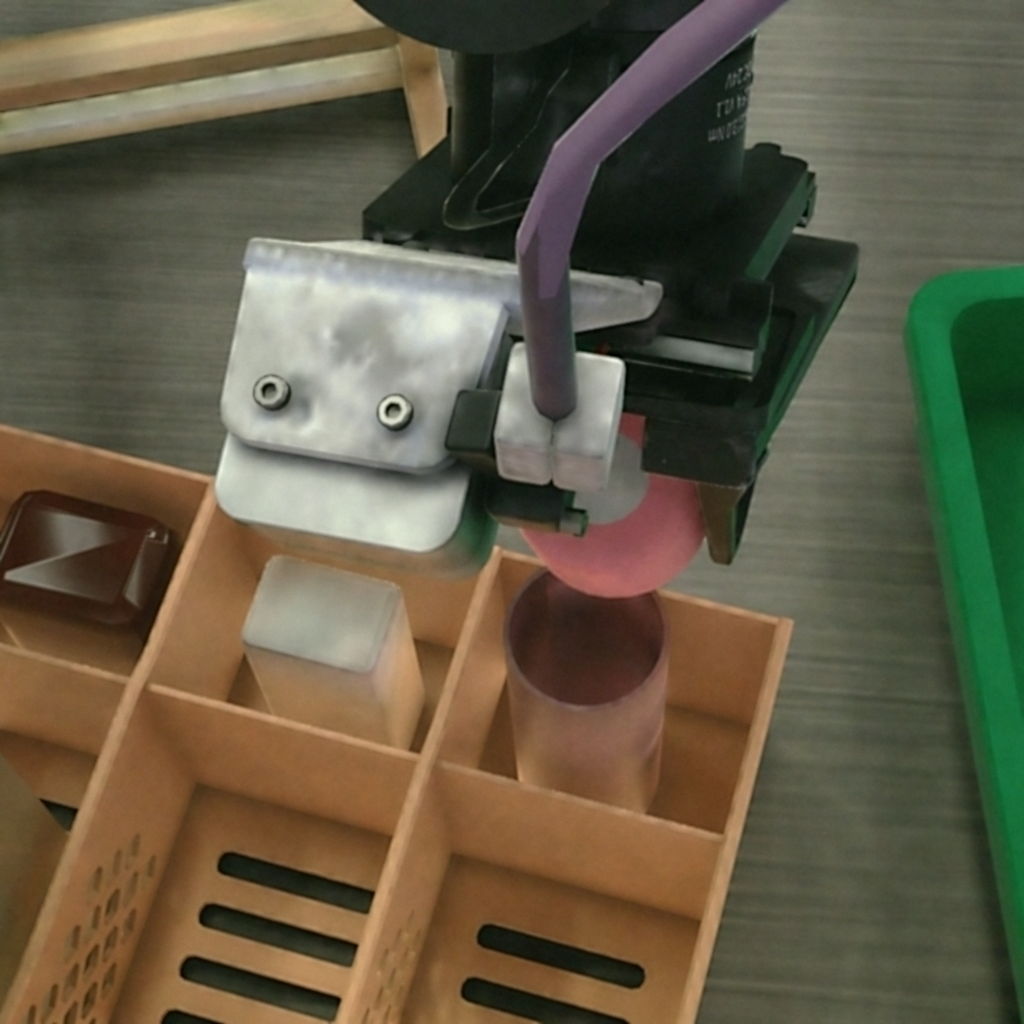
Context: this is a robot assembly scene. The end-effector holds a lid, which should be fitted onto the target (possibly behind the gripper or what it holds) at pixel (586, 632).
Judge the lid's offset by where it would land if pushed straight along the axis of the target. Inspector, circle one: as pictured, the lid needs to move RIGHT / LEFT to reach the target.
Left

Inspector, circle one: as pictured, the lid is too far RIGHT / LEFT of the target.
Right

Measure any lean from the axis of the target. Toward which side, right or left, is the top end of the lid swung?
left

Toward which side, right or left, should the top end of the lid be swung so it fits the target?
right

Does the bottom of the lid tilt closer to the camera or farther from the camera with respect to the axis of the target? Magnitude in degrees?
10° farther

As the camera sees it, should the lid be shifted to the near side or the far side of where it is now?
the near side

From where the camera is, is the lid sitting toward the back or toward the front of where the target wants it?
back
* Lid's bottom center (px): (618, 506)
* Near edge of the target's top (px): (586, 712)
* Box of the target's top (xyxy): [501, 555, 670, 712]
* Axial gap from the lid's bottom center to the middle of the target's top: 31.1 mm
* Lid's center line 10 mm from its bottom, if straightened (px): (618, 487)
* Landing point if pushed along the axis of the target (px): (617, 559)
